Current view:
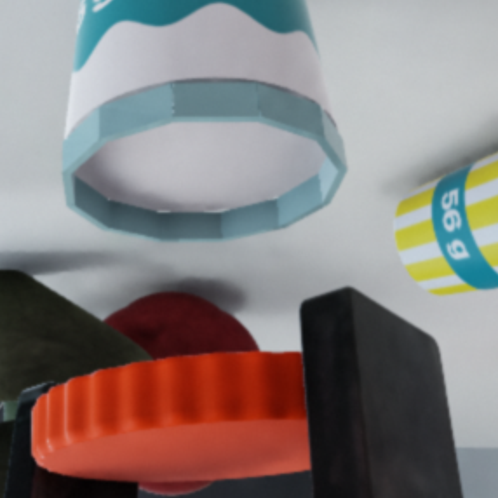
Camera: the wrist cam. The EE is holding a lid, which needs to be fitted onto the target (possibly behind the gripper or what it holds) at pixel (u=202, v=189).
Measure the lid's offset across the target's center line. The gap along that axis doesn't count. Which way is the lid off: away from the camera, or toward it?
away
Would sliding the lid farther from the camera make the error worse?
Yes
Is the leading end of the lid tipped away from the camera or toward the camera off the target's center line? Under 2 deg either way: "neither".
neither
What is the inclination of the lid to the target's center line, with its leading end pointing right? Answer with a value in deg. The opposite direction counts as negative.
-2
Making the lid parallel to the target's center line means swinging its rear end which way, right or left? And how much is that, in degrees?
Left, 2 deg
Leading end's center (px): (213,399)
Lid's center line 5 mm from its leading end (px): (216,435)
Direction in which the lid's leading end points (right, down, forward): [-0.05, -0.89, 0.46]
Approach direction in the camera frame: [-0.02, -0.89, 0.45]
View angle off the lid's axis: 78 deg
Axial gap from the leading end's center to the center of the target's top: 33.4 mm
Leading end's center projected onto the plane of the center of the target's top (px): (201,192)
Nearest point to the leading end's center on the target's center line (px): (215,398)
